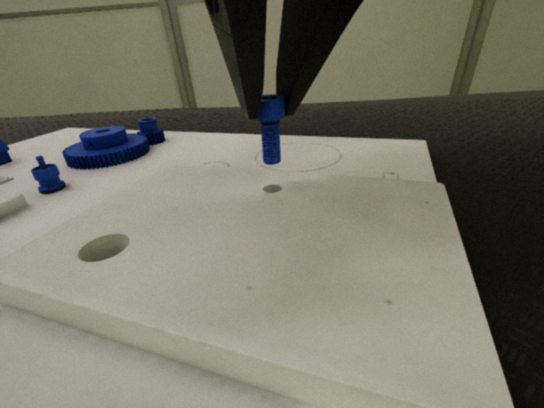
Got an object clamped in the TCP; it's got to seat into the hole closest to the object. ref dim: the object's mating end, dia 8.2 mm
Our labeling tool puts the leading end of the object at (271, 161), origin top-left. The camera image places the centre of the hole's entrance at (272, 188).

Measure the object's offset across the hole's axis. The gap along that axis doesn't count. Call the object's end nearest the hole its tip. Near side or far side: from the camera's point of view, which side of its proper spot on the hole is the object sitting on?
Far side
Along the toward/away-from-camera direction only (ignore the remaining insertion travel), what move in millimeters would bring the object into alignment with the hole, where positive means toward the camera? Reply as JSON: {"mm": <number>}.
{"mm": 2.4}
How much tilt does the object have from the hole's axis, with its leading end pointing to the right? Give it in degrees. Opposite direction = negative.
-1
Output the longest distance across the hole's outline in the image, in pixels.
19
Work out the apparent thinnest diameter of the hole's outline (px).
8
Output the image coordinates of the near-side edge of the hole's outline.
(272, 192)
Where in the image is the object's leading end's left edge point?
(262, 161)
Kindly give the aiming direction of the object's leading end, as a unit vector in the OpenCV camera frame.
[0.05, 0.85, 0.52]
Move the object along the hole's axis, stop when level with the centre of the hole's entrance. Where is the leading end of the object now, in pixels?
(273, 186)
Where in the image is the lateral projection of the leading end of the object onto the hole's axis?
(270, 162)
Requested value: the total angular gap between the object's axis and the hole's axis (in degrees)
4
